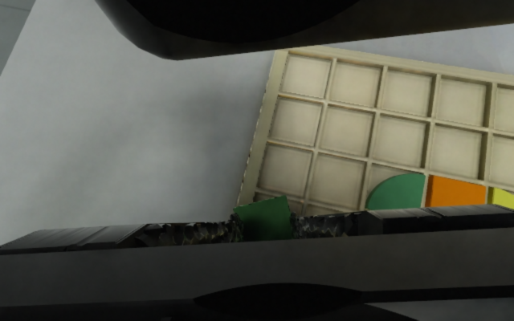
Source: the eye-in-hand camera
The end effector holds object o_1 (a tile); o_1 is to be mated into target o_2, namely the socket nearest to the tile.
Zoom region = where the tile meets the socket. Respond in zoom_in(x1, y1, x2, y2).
zoom_in(180, 170, 320, 310)
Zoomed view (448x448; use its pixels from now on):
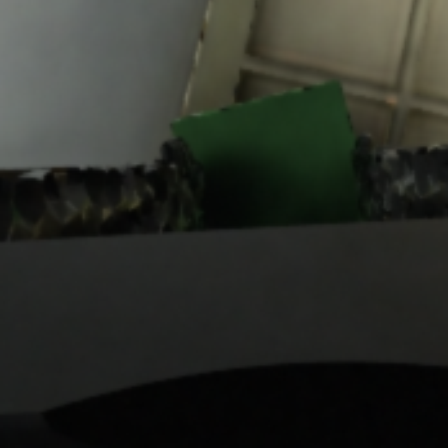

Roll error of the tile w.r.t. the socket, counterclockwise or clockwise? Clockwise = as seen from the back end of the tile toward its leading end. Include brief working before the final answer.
Across its leading end, its midline runs from (193, 204) to (360, 163)
Matched to the socket, that would run from (194, 162) to (361, 205)
So it's rolled about 27° counterclockwise
So: Counterclockwise

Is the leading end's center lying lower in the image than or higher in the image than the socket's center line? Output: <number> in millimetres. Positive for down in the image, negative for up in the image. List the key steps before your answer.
Leading end at (276, 183), socket at (298, 164)
Gap along the axis ≈ 13.1 mm
Pushed straight in, it lands at (278, 171)
Its miss has a component of 7.6 px down in the image
Scale that way ≈ 6.07 px/mm
Offset = 7.6 / 6.07 = 1.3 mm
So: 1.3

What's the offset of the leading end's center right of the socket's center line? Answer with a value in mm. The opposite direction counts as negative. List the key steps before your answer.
Leading end at (276, 183), socket at (298, 164)
Gap along the axis ≈ 13.1 mm
Pushed straight in, it lands at (278, 171)
Its miss has a component of 20.7 px left
Scale that way ≈ 5.88 px/mm
Offset = 20.7 / 5.88 = 3.5 mm
So: -3.5
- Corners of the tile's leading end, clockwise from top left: (174, 119), (337, 78), (383, 251), (213, 292)
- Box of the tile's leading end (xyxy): [174, 78, 383, 292]
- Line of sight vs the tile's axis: 9 degrees
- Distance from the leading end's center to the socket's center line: 3.7 mm
